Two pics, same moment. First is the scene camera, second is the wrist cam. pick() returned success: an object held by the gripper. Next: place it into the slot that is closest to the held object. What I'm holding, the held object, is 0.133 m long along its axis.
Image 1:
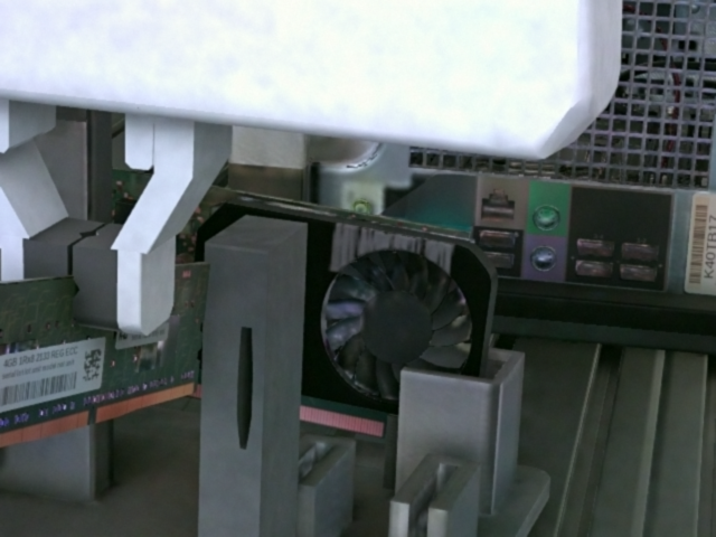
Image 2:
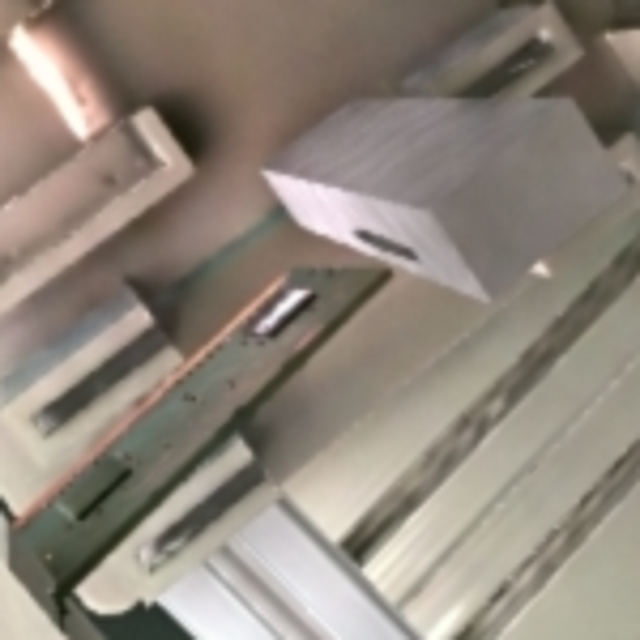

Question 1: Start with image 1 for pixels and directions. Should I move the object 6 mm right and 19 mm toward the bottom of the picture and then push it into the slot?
Not yet. Tilt the object's back end 14° toward the bottom of the picture, pivoting on its leading end. Then make that move, and push it straight in.
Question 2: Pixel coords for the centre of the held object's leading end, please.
(201, 327)
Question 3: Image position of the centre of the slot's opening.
(244, 388)
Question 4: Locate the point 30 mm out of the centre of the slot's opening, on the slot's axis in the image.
(196, 431)
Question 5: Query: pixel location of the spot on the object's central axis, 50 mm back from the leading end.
(117, 343)
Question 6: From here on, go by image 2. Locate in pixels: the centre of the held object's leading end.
(339, 270)
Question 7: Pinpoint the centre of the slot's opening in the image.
(382, 243)
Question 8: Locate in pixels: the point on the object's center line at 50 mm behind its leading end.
(87, 507)
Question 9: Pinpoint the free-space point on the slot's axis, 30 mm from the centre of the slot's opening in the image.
(244, 350)
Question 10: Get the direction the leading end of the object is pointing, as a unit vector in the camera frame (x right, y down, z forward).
[0.71, -0.58, 0.40]
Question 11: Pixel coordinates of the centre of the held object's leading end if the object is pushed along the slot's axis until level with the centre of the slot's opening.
(399, 223)
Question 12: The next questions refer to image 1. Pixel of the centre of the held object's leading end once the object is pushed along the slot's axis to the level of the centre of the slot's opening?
(220, 312)
